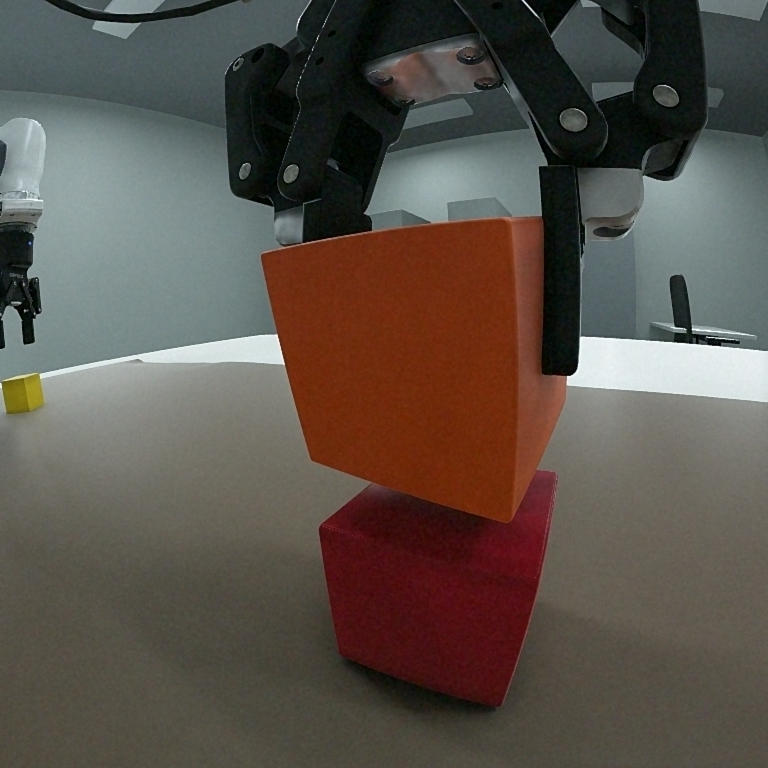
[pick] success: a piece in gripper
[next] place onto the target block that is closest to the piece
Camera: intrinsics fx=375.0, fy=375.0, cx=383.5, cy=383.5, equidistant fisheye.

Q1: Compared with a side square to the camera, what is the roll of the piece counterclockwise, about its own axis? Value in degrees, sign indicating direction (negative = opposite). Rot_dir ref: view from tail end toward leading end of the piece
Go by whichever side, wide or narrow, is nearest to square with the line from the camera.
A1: -28.7
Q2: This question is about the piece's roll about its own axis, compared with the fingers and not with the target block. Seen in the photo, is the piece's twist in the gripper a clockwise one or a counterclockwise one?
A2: It's a clockwise twist.
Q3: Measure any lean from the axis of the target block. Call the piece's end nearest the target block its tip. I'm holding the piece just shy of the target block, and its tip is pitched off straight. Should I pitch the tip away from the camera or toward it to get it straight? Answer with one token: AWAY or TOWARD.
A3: TOWARD
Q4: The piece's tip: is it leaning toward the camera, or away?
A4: away
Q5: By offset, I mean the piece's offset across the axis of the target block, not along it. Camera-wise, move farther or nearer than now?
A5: Nearer
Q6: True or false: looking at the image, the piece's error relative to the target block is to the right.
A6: False
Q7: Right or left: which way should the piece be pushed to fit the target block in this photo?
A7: It should be pushed to the right.
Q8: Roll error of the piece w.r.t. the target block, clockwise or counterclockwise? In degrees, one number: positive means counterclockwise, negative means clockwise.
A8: -8.5
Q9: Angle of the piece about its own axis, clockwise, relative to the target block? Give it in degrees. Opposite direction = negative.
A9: 8.5
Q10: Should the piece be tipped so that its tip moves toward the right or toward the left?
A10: Its tip should move toward the left.
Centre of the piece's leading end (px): [448, 432]
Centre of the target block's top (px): [455, 498]
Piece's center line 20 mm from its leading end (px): [442, 356]
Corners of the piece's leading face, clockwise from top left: [309, 462], [414, 380], [565, 402], [509, 526]
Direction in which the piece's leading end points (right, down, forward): [0.14, 0.91, 0.39]
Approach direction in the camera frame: [0.04, 0.98, 0.20]
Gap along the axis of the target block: 15.0 mm
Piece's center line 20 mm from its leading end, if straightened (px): [448, 351]
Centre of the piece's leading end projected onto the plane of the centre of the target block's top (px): [447, 485]
